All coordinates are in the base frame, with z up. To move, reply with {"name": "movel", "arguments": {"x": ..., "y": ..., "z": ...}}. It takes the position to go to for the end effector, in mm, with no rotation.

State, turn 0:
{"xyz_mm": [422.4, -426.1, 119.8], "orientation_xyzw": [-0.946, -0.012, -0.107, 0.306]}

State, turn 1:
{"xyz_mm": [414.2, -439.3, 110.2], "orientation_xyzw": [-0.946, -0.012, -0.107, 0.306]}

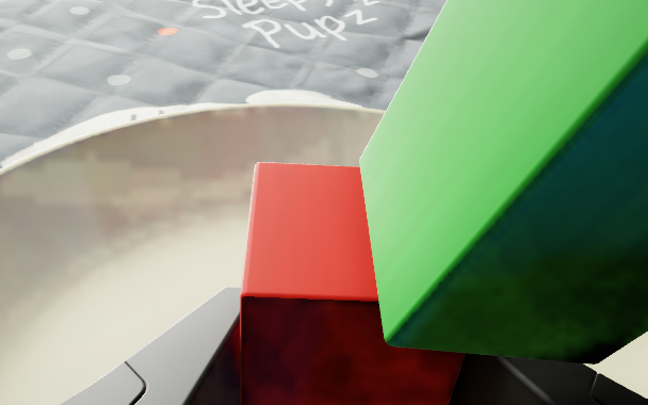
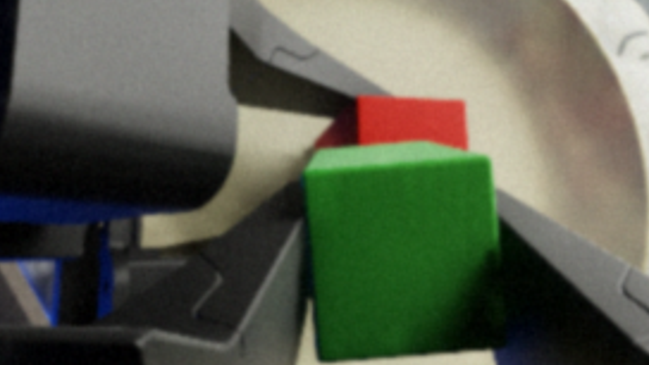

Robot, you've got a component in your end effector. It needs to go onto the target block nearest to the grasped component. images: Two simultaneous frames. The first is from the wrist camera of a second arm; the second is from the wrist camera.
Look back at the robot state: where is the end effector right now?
[414.2, -439.3, 110.2]
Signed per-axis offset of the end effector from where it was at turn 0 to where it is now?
[-8.2, -13.2, -9.6]
